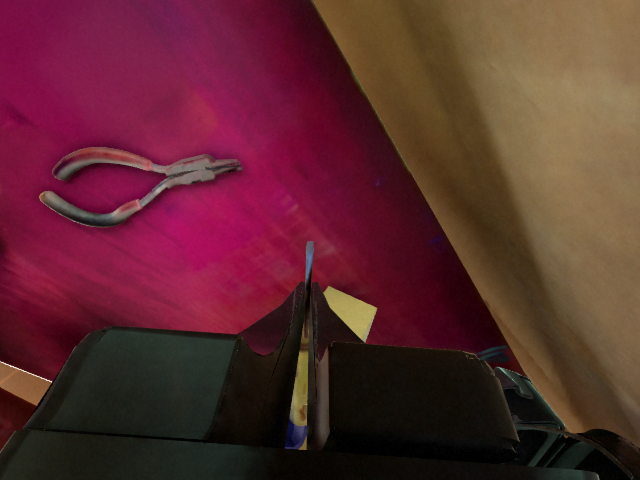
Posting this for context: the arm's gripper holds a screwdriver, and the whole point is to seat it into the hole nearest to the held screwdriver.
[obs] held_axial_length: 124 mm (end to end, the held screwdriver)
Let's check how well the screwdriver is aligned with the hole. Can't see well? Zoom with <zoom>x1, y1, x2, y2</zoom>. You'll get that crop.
<zoom>230, 310, 370, 450</zoom>
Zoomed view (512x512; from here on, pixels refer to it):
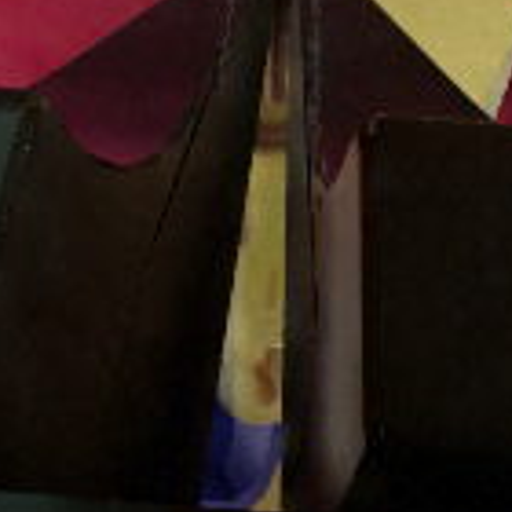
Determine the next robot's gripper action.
Swing the screwdriver's back end 5.7° right and 3.3° towards the camera, pivoting on its leading end. Shift the screwdriver 8.5 mm left and 8.4 mm towards the camera. Then slide it straight in.
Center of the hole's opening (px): (201, 423)
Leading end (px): (261, 378)
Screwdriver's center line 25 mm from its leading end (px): (266, 284)
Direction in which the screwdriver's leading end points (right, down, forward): [-0.06, 0.88, 0.48]
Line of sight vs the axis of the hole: 26.2°
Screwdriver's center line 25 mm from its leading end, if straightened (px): (280, 295)
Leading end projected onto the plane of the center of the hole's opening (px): (260, 383)
